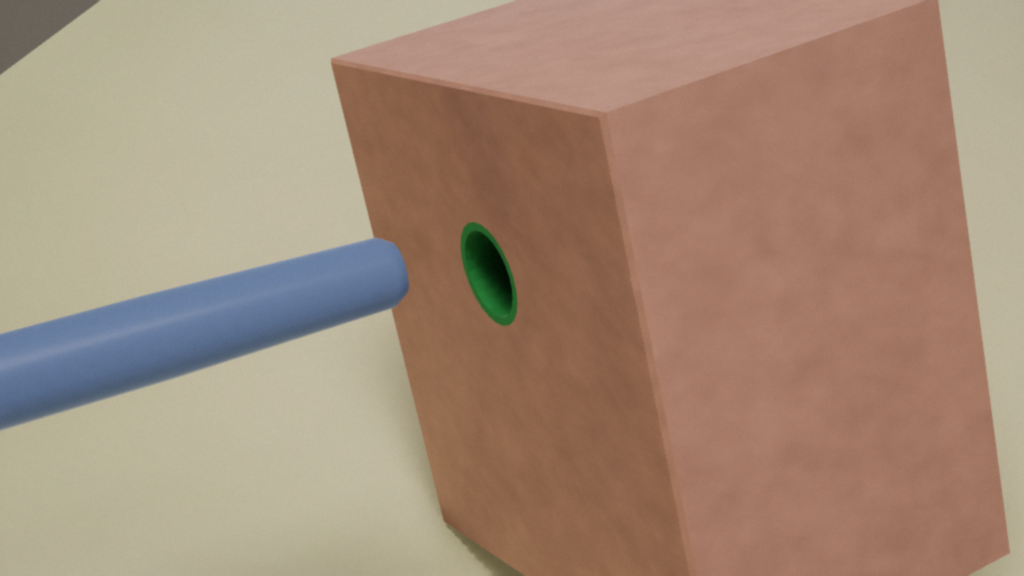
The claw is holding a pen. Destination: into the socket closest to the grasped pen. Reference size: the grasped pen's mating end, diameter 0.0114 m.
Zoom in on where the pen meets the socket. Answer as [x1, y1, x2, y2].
[160, 10, 720, 570]
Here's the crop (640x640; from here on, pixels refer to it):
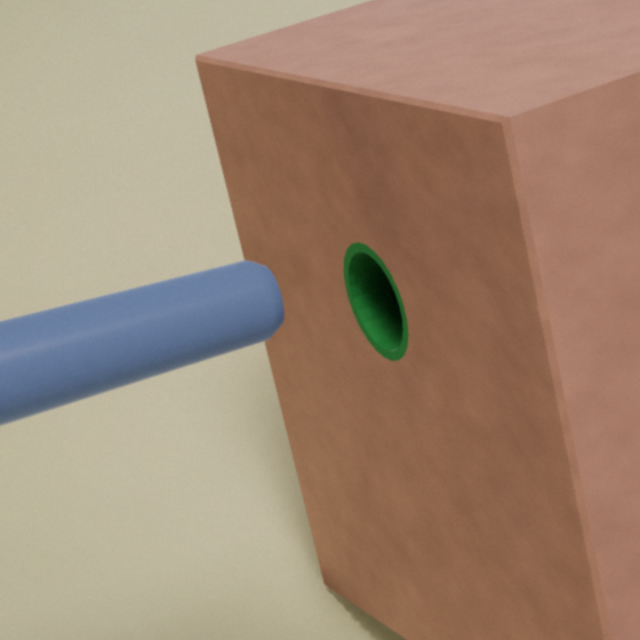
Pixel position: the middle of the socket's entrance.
[375, 302]
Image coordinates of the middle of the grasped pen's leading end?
[271, 295]
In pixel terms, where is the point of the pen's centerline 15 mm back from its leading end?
[154, 329]
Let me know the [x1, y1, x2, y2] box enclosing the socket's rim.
[348, 252, 402, 351]
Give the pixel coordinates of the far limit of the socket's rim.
[355, 308]
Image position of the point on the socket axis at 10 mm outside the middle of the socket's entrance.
[306, 328]
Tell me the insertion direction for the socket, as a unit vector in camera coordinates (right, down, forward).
[0.85, -0.33, 0.41]
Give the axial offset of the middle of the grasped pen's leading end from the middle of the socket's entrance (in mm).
16.0
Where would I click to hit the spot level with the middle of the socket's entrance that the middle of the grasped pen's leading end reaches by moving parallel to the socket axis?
[385, 253]
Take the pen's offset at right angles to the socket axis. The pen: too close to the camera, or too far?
Too close
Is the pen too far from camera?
No
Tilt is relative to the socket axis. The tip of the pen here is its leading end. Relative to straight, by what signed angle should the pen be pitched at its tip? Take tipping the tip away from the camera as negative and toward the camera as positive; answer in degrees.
-3°
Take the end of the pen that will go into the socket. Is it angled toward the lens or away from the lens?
Toward the lens
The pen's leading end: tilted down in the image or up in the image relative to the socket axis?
Down
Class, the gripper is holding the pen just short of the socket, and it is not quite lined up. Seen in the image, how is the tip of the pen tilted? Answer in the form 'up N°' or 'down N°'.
down 4°
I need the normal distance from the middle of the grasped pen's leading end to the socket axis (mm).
9.7
